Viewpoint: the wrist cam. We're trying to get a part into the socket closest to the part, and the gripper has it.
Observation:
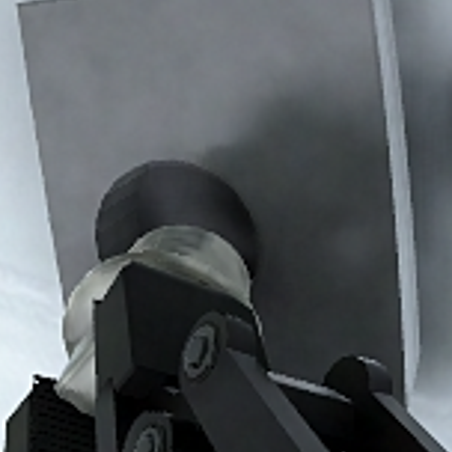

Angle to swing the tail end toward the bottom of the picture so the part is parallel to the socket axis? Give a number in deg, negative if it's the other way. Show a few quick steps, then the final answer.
Leading end at (187, 279)
10 mm back along its center line: (172, 314)
If it were straight, that would be at (163, 302)
The difference has a component of 10.6 px toward the bottom of the picture
At about 6.41 px/mm, that's 10.6 / 6.41 = 1.7 mm
Its tail end leans asin(1.7 / 10) = 10° that way, so its leading end points toward the top of the picture
Final answer: -10
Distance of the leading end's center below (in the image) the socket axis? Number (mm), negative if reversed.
2.5
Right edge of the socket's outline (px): (259, 255)
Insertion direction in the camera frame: [0.38, -0.13, 0.92]
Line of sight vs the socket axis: 28°
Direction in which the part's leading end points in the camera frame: [0.24, -0.30, 0.92]
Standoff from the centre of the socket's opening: 7.5 mm
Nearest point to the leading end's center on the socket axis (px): (156, 259)
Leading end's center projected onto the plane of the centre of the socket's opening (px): (202, 263)
